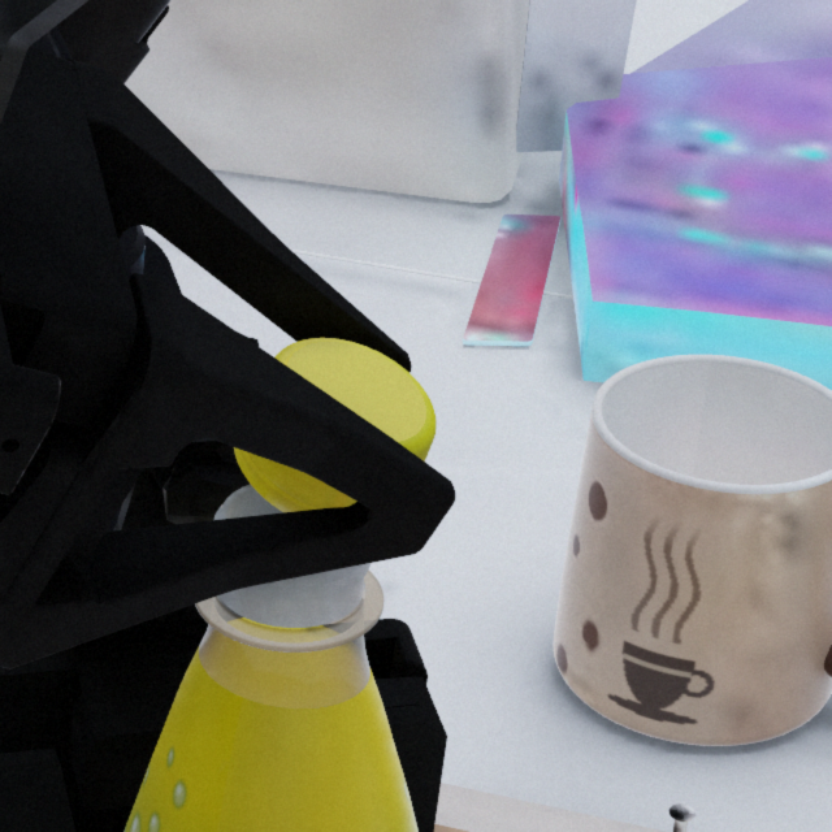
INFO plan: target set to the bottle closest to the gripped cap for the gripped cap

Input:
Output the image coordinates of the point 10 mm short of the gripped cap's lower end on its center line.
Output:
[340, 426]

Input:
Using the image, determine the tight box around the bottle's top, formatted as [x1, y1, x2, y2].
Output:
[219, 476, 369, 555]

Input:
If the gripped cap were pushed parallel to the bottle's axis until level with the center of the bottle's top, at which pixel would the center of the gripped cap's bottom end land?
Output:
[317, 503]

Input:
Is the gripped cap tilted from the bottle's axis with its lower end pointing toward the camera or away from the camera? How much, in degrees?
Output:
Away, 9°

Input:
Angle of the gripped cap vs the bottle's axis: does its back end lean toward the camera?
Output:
Yes

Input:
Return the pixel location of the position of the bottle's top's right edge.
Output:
[370, 520]

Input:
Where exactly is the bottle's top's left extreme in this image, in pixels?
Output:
[218, 510]

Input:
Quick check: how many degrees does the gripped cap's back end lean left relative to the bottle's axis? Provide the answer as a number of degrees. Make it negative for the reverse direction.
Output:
-17

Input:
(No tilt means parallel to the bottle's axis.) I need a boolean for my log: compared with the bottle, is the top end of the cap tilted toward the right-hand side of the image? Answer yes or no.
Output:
yes

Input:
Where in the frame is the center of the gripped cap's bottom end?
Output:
[319, 470]

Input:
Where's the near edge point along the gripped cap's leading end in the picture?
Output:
[311, 528]

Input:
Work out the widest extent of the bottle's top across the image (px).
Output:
151 px

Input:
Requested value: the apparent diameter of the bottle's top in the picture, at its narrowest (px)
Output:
78 px

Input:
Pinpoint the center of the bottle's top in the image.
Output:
[294, 515]

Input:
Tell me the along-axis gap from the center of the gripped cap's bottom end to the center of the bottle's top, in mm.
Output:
6.5 mm

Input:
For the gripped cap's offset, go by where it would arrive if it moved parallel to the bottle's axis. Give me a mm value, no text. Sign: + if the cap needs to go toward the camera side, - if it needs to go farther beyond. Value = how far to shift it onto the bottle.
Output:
4.4

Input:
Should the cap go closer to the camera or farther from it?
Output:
Closer

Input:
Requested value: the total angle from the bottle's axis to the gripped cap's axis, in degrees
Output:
19°
